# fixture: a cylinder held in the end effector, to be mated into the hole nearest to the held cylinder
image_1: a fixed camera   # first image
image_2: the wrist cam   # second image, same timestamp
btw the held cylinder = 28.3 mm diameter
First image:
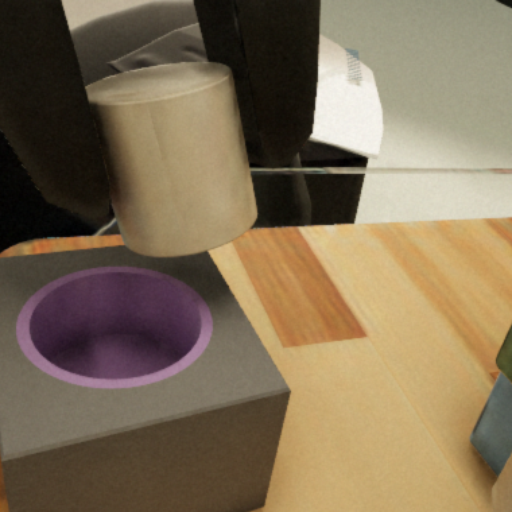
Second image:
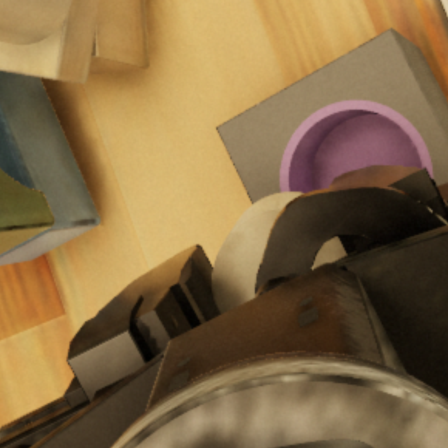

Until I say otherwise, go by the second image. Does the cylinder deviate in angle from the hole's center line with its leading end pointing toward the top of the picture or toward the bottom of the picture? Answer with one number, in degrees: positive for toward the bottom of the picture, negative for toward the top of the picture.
-7
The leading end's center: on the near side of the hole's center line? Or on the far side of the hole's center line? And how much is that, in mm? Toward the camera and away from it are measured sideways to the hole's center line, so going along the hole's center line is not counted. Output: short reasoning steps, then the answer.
The second image: leading end at (291, 255), hole at (354, 179)
The first image: leading end at (191, 225), hole at (119, 320)
Let g be the gap along the axis, d the offset away from the second image's camera, and s the offset downward in the second image
s ≈ 14.4 mm
In the second image it looks 14.6 mm out along the axis: 0.25 g + 0.96 d - 0.14 s = 14.6
In the first image it looks 19.8 mm out along the axis: 0.76 g - 0.04 d + 0.65 s = 19.8
Solving: g = 14.4 mm, d = 13.5 mm
Final answer: 13.5 mm to the far side
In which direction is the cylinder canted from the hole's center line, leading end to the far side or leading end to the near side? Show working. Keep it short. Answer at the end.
Leading end at (291, 255)
10 mm back along its center line: (290, 263)
If it were straight, that would be at (276, 259)
The difference has a component of 12.5 px to the near side
At about 4.5 px/mm, that's 12.5 / 4.5 = 2.8 mm
Its rear end leans asin(2.8 / 10) = 16° that way, so its leading end points to the far side
Final answer: far side
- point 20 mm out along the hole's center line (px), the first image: (119, 236)
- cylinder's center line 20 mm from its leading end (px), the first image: (168, 133)
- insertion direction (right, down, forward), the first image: [-0.19, 0.81, 0.56]
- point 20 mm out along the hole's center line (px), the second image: (330, 180)
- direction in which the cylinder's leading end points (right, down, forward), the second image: [-0.03, -0.09, 1.00]
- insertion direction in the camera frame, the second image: [0.27, -0.02, 0.96]
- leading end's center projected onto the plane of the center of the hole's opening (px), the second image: (311, 249)
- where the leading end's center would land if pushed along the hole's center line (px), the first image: (186, 279)
